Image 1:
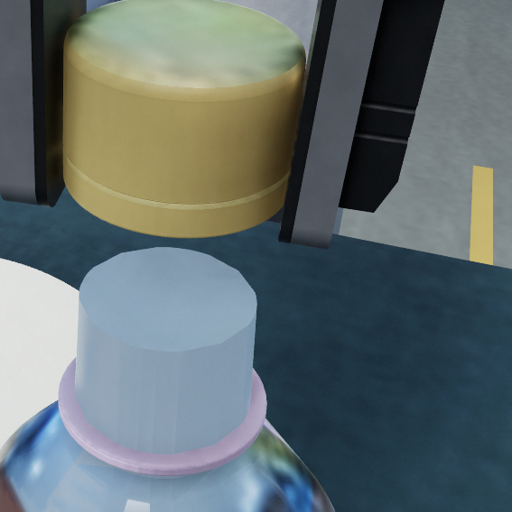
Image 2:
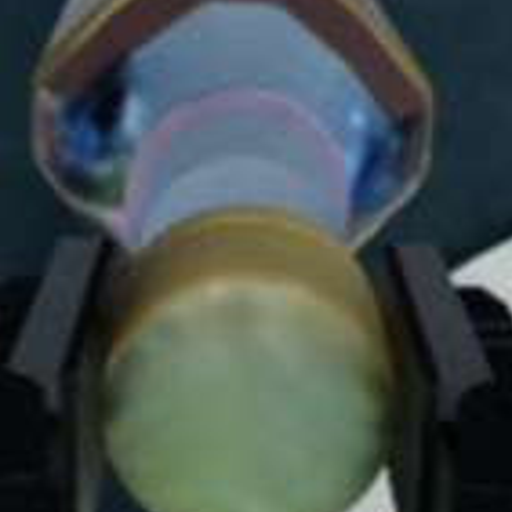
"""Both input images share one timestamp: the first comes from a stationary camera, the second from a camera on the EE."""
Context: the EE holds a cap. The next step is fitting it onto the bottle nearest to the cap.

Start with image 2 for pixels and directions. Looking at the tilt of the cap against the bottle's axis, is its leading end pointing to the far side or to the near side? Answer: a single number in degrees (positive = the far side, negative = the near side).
1
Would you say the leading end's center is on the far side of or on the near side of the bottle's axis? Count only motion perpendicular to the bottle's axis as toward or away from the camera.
far side
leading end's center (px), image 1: [176, 177]
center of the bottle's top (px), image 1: [168, 295]
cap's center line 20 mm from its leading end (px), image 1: [186, 43]
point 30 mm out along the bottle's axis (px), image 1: [180, 113]
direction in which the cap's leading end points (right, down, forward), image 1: [-0.05, 0.81, 0.59]
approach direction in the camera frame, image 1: [-0.04, 0.82, 0.57]
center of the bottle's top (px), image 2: [240, 251]
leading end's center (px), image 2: [245, 329]
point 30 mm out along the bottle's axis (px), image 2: [245, 355]
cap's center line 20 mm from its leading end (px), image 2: [247, 411]
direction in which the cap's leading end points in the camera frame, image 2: [0.00, -0.19, 0.98]
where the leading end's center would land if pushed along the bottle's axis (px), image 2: [242, 265]
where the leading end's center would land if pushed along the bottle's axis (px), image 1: [169, 287]
